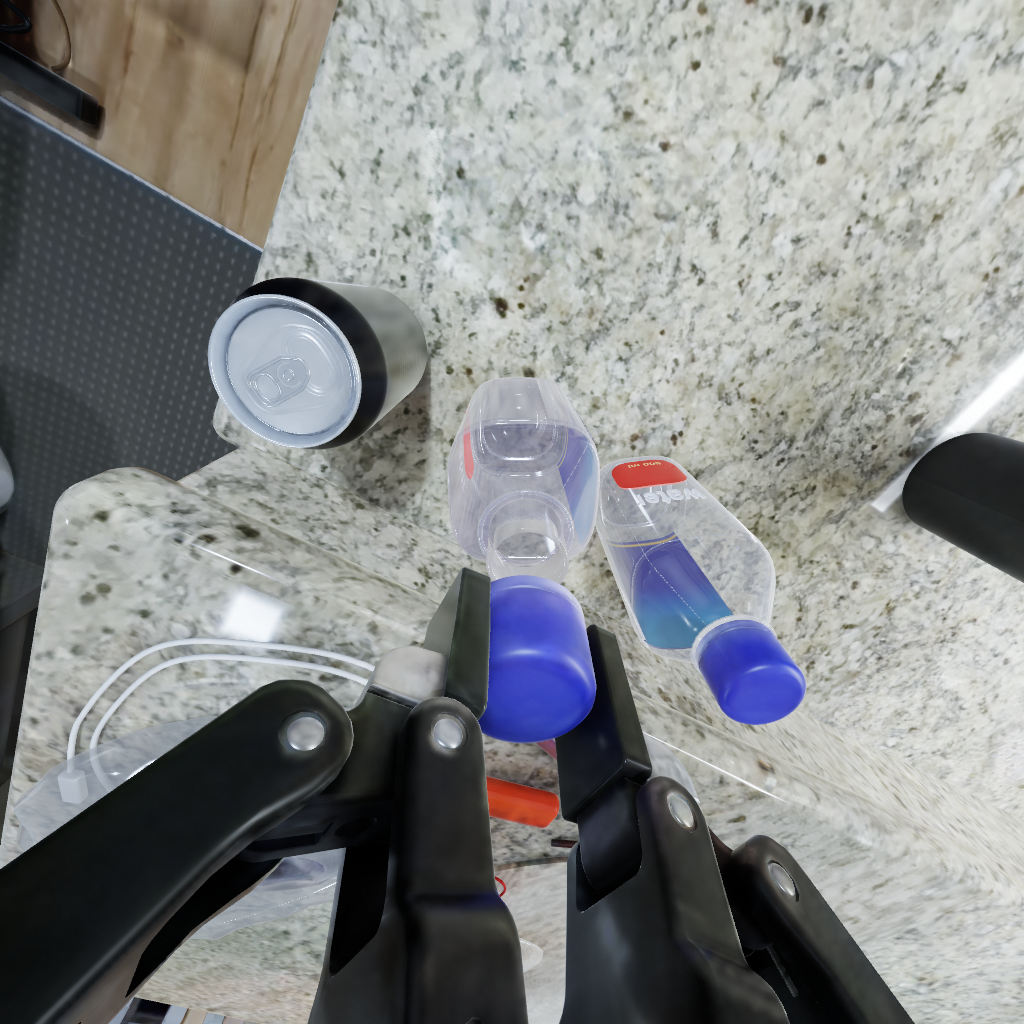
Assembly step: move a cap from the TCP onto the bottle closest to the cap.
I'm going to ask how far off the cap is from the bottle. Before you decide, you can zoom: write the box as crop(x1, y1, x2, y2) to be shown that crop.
crop(410, 480, 700, 770)
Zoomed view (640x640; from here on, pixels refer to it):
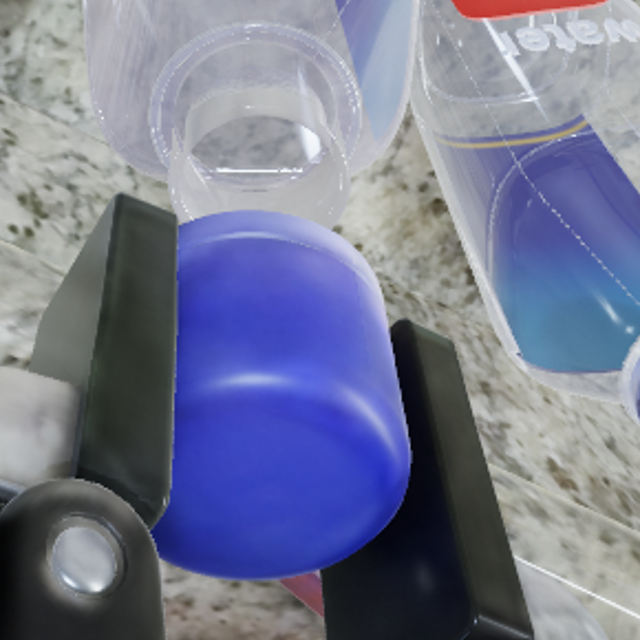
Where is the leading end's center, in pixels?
(248, 317)
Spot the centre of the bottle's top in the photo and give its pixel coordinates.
(259, 185)
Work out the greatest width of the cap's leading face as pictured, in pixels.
270 px
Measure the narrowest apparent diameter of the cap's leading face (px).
203 px
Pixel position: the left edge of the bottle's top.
(167, 189)
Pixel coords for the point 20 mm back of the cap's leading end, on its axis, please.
(253, 464)
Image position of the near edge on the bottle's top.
(255, 102)
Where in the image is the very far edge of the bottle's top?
(263, 261)
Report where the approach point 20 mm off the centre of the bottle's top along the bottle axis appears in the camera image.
(265, 273)
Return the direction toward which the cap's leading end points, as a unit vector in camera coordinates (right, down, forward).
[-0.01, -0.48, 0.88]
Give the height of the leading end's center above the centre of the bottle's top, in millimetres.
27.3 mm
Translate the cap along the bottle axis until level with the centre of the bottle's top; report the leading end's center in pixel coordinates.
(243, 188)
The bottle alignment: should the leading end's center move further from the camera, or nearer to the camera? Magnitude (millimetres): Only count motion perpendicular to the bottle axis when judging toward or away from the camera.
nearer, 0.5 mm
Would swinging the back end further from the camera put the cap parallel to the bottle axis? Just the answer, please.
no
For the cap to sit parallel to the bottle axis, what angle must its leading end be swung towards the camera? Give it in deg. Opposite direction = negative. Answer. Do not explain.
-4
